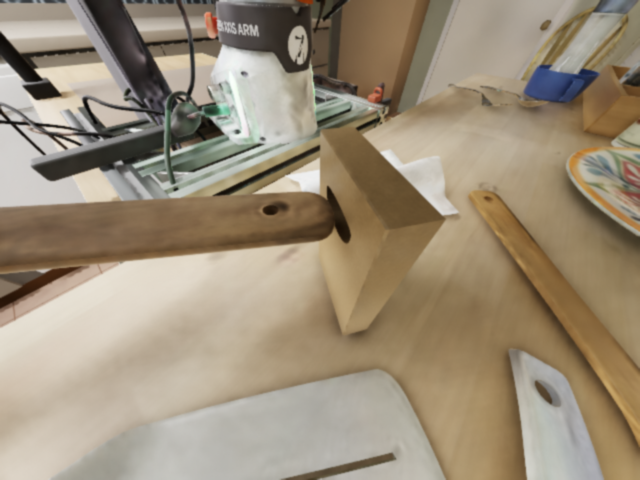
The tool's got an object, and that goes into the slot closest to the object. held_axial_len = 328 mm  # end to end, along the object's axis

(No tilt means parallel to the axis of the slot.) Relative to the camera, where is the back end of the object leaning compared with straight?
Toward the camera
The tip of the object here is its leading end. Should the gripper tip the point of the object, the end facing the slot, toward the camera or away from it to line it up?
Toward the camera
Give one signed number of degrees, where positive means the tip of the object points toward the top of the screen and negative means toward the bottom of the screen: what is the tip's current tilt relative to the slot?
-4
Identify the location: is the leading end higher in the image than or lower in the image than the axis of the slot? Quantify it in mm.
0.5 mm higher
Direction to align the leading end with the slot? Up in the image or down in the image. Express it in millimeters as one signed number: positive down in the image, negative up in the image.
0.5
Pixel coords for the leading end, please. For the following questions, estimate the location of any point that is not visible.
[329, 215]
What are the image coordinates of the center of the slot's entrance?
[336, 215]
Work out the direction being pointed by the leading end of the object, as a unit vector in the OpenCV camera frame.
[0.96, -0.11, 0.27]
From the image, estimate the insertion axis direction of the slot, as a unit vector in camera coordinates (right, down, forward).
[0.97, -0.18, 0.17]
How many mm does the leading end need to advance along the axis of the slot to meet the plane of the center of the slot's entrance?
2.9 mm
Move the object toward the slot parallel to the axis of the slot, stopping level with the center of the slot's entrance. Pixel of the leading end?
[336, 214]
